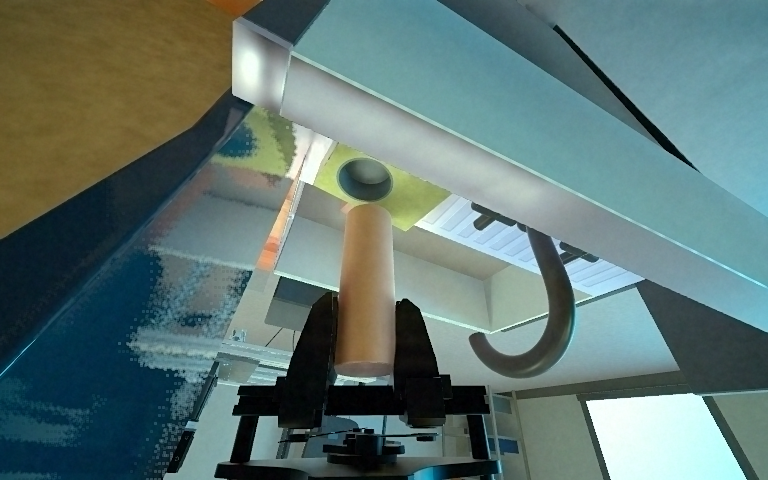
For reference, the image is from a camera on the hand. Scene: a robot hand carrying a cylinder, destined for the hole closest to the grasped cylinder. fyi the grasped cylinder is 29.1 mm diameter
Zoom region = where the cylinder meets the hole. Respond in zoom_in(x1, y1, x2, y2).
zoom_in(170, 90, 450, 370)
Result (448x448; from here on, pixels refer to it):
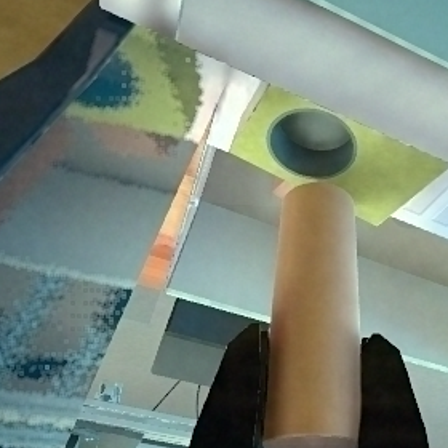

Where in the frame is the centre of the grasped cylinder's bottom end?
(318, 208)

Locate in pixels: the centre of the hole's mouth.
(311, 146)

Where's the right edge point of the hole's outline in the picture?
(352, 154)

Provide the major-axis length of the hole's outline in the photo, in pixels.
85 px

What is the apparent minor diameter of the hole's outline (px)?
64 px

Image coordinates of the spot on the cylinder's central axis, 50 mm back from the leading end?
(315, 320)

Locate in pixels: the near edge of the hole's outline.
(317, 112)

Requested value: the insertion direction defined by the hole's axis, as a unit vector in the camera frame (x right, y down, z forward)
[0.09, -0.79, 0.60]

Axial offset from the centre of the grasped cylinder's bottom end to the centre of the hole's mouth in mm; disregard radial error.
15.3 mm

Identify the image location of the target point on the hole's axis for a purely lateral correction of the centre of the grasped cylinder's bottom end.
(306, 174)

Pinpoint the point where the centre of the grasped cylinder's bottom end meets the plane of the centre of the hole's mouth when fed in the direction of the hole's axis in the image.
(322, 181)

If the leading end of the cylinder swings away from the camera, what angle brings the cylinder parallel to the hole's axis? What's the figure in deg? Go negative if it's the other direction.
-2

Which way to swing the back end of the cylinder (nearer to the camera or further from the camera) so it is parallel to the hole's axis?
further

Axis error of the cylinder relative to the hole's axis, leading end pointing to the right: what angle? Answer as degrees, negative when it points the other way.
-6

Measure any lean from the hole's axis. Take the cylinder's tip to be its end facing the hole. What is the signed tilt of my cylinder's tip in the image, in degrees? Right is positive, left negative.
-6°

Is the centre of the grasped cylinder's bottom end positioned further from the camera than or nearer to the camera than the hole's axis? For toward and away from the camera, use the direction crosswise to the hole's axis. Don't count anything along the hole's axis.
further

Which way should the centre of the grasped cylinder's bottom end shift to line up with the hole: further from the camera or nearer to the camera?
nearer
